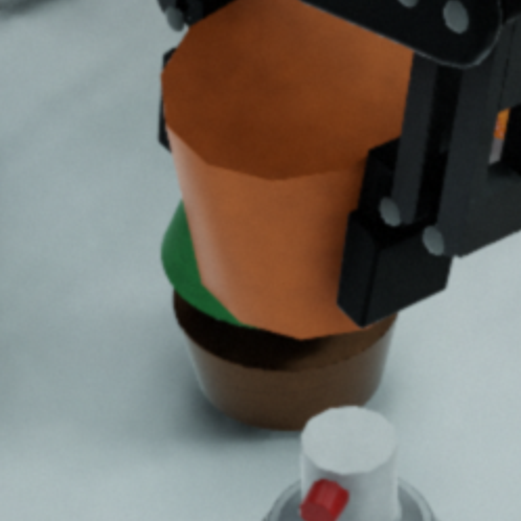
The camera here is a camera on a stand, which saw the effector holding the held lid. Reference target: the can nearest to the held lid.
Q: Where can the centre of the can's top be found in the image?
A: (348, 439)
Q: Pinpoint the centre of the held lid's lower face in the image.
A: (319, 240)
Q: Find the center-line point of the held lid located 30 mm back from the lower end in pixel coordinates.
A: (300, 120)
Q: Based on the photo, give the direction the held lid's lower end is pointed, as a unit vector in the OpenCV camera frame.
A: [0.09, 0.60, 0.80]
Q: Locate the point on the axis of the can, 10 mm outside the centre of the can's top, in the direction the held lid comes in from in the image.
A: (347, 400)
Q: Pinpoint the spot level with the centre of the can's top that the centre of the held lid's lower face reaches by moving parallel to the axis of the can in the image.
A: (326, 446)
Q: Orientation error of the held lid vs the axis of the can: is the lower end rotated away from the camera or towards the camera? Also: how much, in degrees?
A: Away, 10°
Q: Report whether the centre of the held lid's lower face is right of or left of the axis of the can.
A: Left
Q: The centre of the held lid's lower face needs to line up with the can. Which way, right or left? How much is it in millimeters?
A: Right, 4.2 mm
